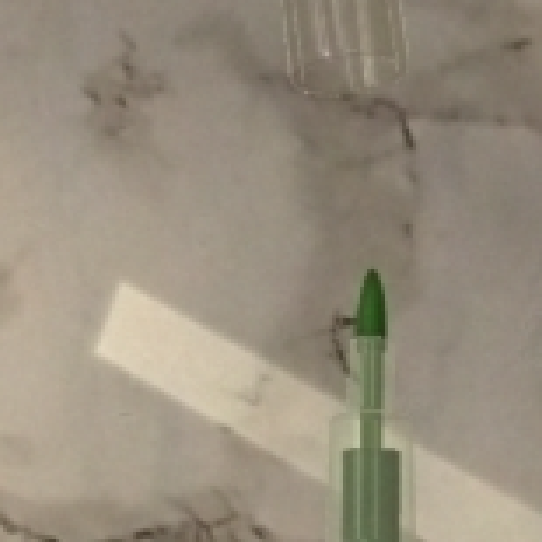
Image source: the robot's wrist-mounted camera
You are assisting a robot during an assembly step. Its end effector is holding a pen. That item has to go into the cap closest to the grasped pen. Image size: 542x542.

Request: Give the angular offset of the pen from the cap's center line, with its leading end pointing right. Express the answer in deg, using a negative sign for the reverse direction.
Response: +8

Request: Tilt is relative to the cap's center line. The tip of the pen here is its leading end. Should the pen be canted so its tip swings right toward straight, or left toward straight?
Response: Left
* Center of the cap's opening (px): (350, 74)
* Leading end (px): (372, 267)
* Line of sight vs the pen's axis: 79 degrees
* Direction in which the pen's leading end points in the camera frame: [0.01, -1.00, -0.05]
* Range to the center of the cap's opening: 15.3 cm

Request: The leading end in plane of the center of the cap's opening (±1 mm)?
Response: No
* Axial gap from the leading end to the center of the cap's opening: 16.7 mm
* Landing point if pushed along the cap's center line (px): (346, 76)
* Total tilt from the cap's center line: 8 degrees
